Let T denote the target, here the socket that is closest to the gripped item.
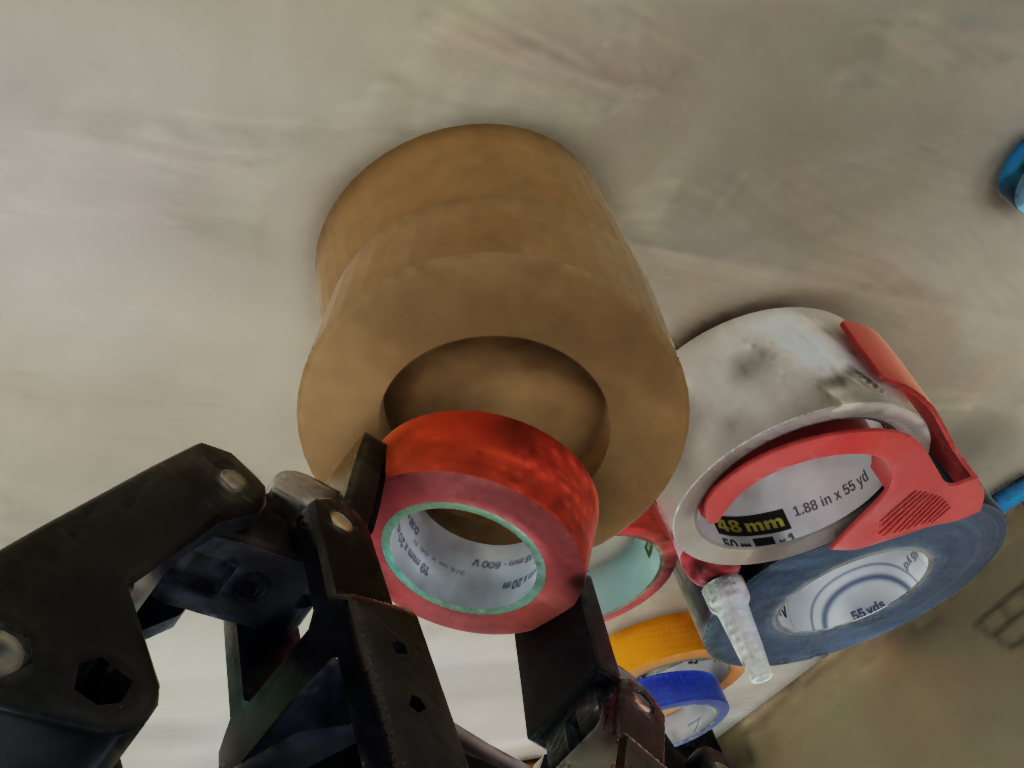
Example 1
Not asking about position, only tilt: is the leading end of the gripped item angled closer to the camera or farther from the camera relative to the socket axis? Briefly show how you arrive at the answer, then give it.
Leading end at (483, 496)
10 mm back along its center line: (474, 528)
If it were straight, that would be at (483, 526)
The difference has a component of 2.8 px farther from the camera
At about 3.35 px/mm, that's 2.8 / 3.35 = 0.8 mm
Its rear end leans asin(0.8 / 10) = 5° that way, so its leading end points closer to the camera
Answer: closer

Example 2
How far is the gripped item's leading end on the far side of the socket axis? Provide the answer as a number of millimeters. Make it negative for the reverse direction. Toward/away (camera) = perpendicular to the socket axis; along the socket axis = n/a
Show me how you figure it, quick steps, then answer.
Leading end at (483, 496), socket at (494, 434)
Gap along the axis ≈ 8.6 mm
Pushed straight in, it lands at (483, 472)
Its miss has a component of 38.0 px farther from the camera
Scale that way ≈ 3.35 px/mm
Offset = 38.0 / 3.35 = 11.3 mm
Answer: 11.3

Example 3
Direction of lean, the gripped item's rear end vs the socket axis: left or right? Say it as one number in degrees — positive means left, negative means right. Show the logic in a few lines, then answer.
Leading end at (483, 496)
10 mm back along its center line: (474, 528)
If it were straight, that would be at (483, 526)
The difference has a component of 9.1 px left
At about 4.56 px/mm, that's 9.1 / 4.56 = 2.0 mm
Its rear end leans asin(2.0 / 10) = 12° that way, so its leading end points right
Answer: 12

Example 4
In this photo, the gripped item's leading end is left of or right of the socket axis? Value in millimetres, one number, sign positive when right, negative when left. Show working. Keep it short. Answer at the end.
Leading end at (483, 496), socket at (494, 434)
Gap along the axis ≈ 8.6 mm
Pushed straight in, it lands at (483, 472)
Its miss has a component of 10.1 px left
Scale that way ≈ 4.26 px/mm
Offset = 10.1 / 4.26 = 2.4 mm
Answer: -2.4
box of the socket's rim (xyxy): [377, 336, 610, 519]
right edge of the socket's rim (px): (610, 435)
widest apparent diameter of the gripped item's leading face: 232 px
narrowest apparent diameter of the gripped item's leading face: 156 px
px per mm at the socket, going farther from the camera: 3.5
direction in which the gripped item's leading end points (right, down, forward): [0.18, -0.60, 0.78]
